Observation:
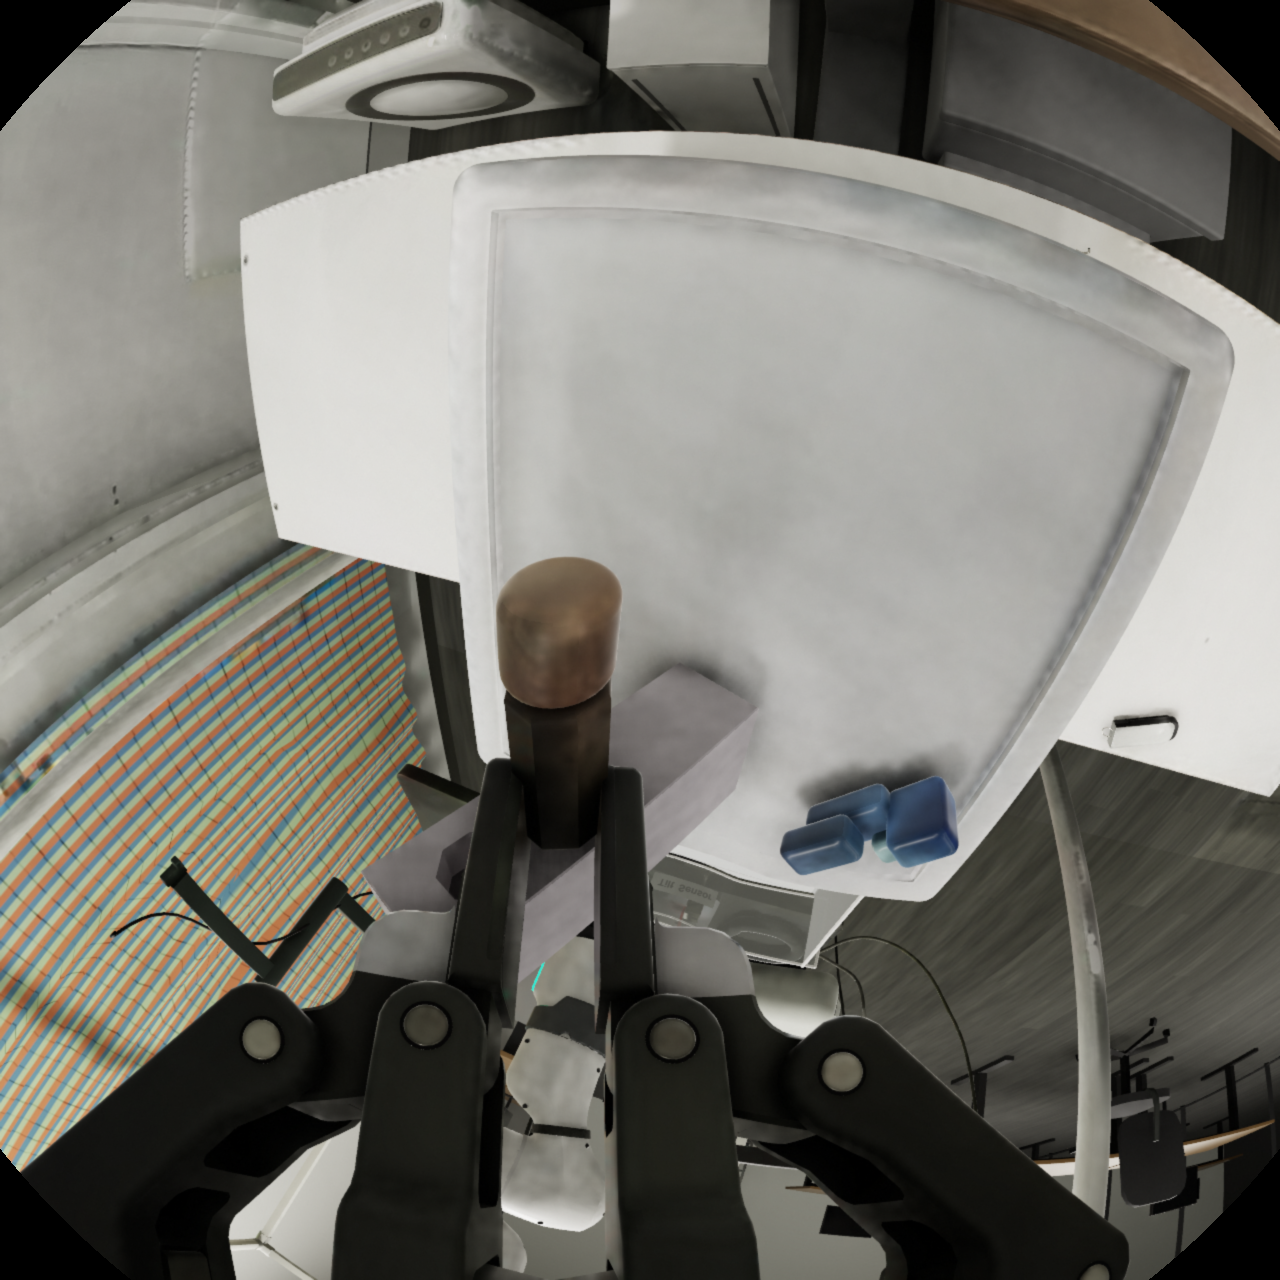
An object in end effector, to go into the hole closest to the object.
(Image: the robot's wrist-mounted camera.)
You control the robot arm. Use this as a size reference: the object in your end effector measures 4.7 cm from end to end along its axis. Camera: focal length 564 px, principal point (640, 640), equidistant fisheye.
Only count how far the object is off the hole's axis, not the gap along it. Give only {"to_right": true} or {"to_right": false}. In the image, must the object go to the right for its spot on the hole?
{"to_right": false}
